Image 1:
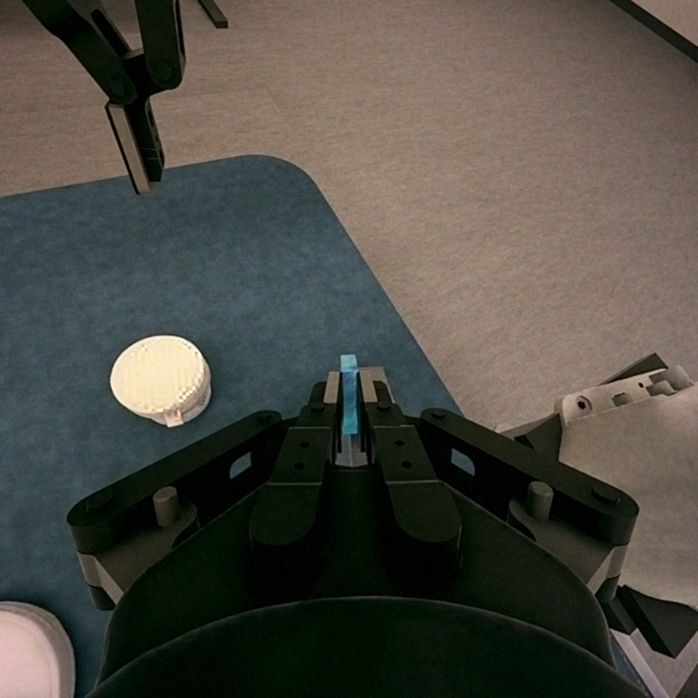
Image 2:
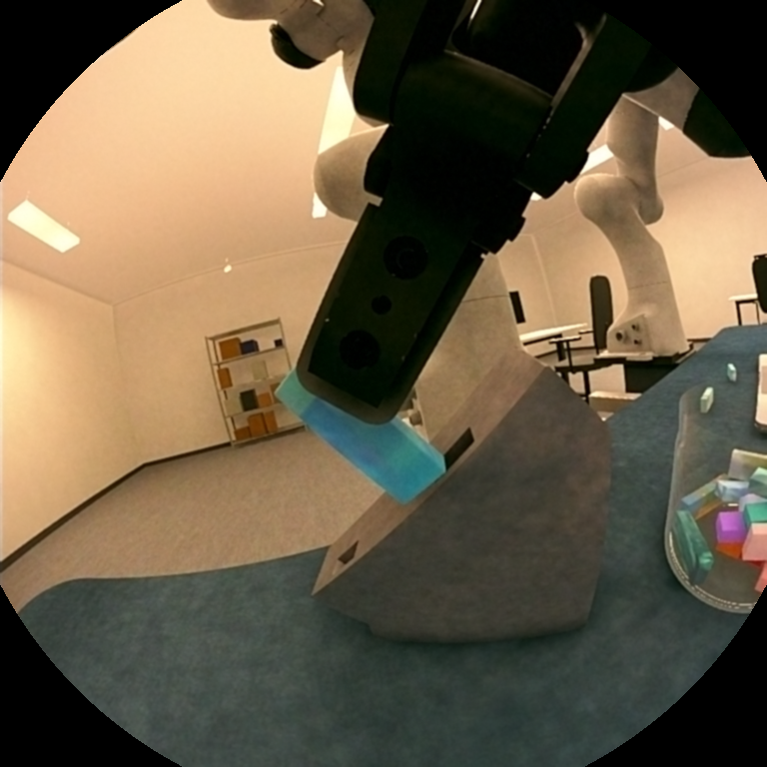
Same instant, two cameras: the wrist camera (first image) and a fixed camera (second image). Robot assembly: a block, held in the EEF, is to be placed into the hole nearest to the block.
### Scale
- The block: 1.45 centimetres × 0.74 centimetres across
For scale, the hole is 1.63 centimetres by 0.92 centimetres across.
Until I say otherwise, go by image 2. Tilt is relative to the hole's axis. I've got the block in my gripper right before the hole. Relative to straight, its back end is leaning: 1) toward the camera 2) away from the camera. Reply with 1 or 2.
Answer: 1

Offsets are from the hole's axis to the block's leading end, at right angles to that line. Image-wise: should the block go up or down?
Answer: Up

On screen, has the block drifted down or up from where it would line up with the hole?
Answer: Down

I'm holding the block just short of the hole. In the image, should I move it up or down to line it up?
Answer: up

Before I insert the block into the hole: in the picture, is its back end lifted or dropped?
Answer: Lifted

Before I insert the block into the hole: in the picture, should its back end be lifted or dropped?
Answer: Dropped

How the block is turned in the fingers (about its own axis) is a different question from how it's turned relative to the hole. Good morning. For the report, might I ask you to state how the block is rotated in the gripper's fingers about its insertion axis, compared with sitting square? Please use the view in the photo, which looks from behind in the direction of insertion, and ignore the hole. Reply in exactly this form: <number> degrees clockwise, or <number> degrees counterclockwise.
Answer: 4 degrees counterclockwise

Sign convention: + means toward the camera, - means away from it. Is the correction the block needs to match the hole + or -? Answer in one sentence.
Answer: The correction is -.
